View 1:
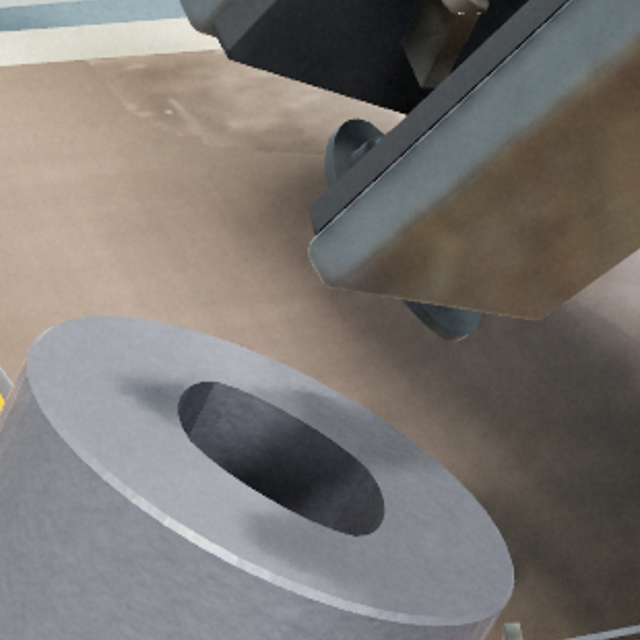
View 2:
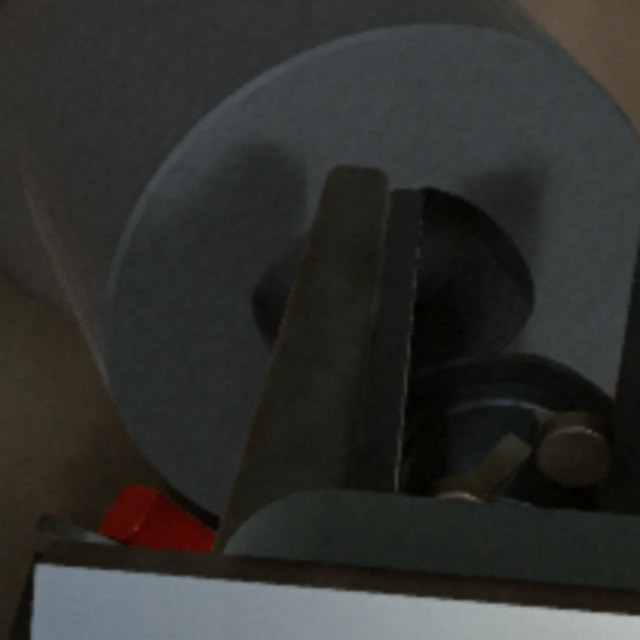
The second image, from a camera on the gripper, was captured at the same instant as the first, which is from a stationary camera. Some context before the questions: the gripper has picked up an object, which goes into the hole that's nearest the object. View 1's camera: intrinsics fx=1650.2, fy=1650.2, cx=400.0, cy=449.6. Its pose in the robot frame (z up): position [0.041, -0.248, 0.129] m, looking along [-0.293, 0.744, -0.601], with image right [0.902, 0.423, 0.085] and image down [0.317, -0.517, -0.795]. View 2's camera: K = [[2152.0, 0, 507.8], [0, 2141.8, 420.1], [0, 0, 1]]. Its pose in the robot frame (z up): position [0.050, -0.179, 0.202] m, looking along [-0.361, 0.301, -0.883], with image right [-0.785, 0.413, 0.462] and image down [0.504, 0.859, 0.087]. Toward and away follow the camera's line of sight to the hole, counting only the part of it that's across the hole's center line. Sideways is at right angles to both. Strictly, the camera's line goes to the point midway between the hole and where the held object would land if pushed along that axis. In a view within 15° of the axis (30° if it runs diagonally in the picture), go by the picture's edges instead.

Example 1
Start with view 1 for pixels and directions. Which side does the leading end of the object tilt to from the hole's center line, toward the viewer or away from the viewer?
Away
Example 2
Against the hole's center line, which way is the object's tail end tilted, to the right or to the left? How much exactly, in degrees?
23° right
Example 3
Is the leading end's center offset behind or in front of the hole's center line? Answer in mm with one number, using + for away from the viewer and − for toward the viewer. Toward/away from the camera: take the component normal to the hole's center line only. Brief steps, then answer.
View 1: leading end at [402, 230], hole at [282, 454]
View 2: leading end at [505, 459], hole at [397, 302]
Let g be the gap along the axis, d the offset away from view 1's camera, and s the offset to the right in view 1
s ≈ 0.0 mm
In view 1 it looks 23.1 mm out along the axis: 0.93 g + 0.36 d = 23.1
In view 2 it looks 14.8 mm out along the axis: 0.59 g + 0.81 d + 0.03 s = 14.8
Solving: g = 24.7 mm, d = 0.2 mm
=> +0.2
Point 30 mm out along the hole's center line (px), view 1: [429, 178]
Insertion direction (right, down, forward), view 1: [-0.46, 0.83, 0.32]
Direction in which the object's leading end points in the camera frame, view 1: [-0.75, 0.51, 0.43]
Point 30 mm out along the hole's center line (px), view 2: [529, 495]
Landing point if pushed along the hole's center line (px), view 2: [399, 305]
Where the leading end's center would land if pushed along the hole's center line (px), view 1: [283, 453]
